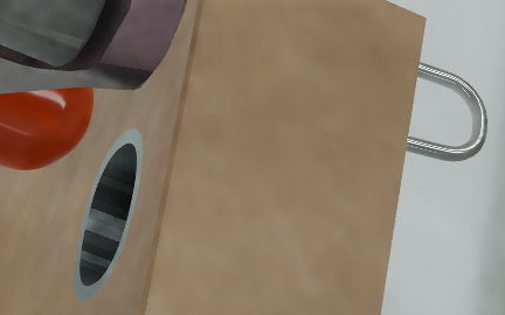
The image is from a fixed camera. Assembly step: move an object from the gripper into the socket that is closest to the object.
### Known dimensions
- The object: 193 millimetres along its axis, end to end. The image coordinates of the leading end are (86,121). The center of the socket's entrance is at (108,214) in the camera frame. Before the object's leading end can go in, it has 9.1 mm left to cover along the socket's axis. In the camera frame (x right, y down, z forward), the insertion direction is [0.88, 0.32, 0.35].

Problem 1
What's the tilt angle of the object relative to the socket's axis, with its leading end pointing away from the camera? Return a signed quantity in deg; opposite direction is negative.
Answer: 0

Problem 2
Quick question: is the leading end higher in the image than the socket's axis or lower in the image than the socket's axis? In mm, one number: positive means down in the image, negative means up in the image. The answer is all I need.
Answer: -9.6

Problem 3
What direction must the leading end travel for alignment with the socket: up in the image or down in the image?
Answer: down

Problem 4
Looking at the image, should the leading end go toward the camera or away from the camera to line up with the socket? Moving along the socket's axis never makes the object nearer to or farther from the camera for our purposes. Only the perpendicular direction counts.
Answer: away

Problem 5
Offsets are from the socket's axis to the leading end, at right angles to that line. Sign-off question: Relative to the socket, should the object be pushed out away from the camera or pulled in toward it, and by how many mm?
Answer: Out away from the camera, 5.8 mm

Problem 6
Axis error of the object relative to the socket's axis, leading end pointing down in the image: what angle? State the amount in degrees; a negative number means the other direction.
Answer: 0
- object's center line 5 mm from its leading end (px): (50,106)
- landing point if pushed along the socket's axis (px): (152,147)
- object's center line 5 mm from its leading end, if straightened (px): (50,106)
